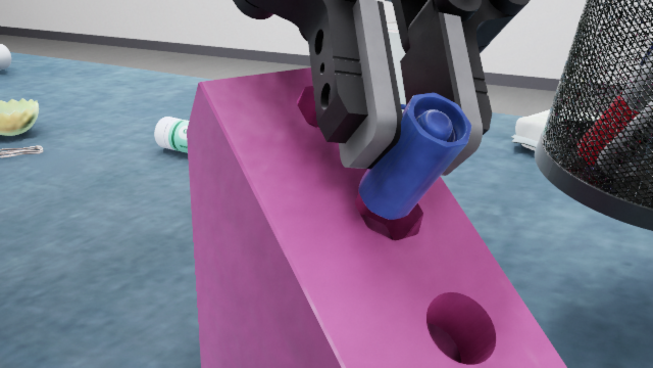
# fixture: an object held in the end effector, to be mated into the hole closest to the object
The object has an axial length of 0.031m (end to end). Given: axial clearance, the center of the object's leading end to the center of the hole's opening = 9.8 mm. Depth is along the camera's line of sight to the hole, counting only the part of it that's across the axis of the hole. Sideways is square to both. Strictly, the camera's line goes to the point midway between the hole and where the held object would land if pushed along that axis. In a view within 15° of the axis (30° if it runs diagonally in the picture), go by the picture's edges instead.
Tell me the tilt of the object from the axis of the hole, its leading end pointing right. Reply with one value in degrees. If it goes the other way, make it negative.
-1
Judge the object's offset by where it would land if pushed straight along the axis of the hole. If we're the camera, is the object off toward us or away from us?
toward us
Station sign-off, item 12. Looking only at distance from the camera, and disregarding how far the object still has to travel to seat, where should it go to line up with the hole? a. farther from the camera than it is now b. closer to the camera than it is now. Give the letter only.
a
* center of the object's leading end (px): (385, 195)
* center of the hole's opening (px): (389, 208)
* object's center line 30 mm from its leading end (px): (438, 121)
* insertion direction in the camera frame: [-0.32, 0.58, 0.75]
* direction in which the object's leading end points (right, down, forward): [-0.33, 0.57, 0.75]
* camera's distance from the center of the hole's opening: 18.2 cm
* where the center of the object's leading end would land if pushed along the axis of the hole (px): (371, 215)
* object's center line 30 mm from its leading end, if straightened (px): (436, 120)
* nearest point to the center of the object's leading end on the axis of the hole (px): (404, 188)
